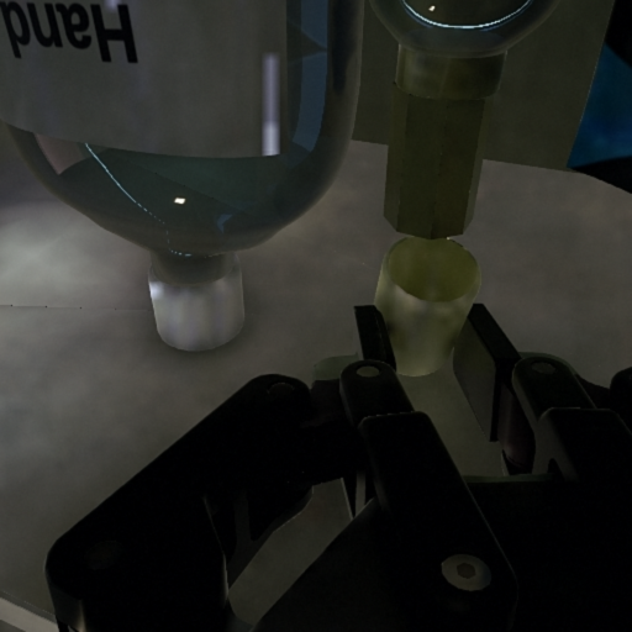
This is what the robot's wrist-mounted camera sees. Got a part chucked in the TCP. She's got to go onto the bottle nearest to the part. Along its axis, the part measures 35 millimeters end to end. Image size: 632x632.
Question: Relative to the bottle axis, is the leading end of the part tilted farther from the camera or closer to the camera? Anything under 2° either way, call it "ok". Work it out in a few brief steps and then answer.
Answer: Leading end at x=432, y=267
30 mm back along its center line: x=413, y=334
If it were straight, that would be at x=420, y=357
The difference has a component of 18.4 px farther from the camera
At about 2.24 px/mm, that's 18.4 / 2.24 = 8.2 mm
Its tail end leans asin(8.2 / 30) = 16° that way, so its leading end points closer to the camera
Answer: closer

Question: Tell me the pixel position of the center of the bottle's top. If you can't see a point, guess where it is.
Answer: x=427, y=217

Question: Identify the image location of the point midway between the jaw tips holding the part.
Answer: x=414, y=336

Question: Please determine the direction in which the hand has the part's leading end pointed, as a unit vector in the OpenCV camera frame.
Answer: [0.03, -0.59, -0.81]

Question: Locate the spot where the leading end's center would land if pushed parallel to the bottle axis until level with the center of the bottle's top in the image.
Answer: x=439, y=218

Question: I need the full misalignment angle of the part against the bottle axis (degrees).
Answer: 17°
